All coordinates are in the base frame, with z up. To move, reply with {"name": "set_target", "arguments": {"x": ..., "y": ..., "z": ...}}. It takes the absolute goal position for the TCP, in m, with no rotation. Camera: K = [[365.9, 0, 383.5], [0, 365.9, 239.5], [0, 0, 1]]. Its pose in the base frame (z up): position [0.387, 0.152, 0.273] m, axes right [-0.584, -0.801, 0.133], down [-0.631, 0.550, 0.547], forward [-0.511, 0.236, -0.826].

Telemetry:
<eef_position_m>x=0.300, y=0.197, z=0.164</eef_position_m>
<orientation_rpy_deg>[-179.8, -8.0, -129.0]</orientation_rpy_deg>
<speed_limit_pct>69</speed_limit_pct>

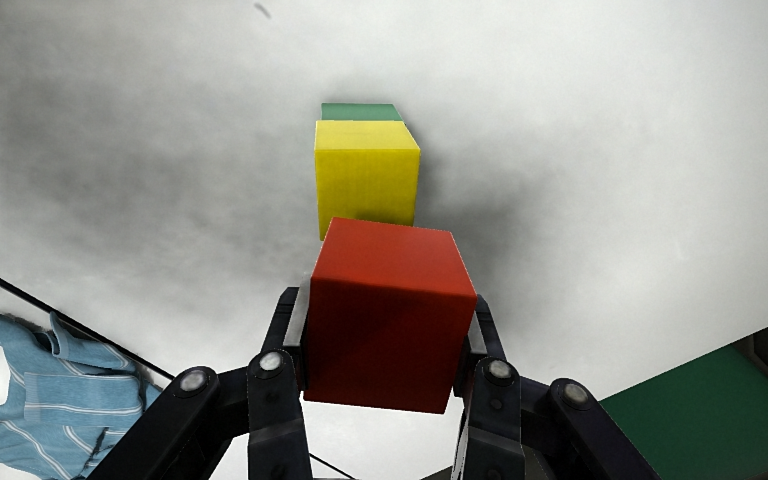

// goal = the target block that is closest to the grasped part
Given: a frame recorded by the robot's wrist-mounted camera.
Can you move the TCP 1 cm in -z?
{"name": "set_target", "arguments": {"x": 0.300, "y": 0.197, "z": 0.154}}

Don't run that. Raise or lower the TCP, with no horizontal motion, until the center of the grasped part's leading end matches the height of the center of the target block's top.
{"name": "set_target", "arguments": {"x": 0.300, "y": 0.197, "z": 0.126}}
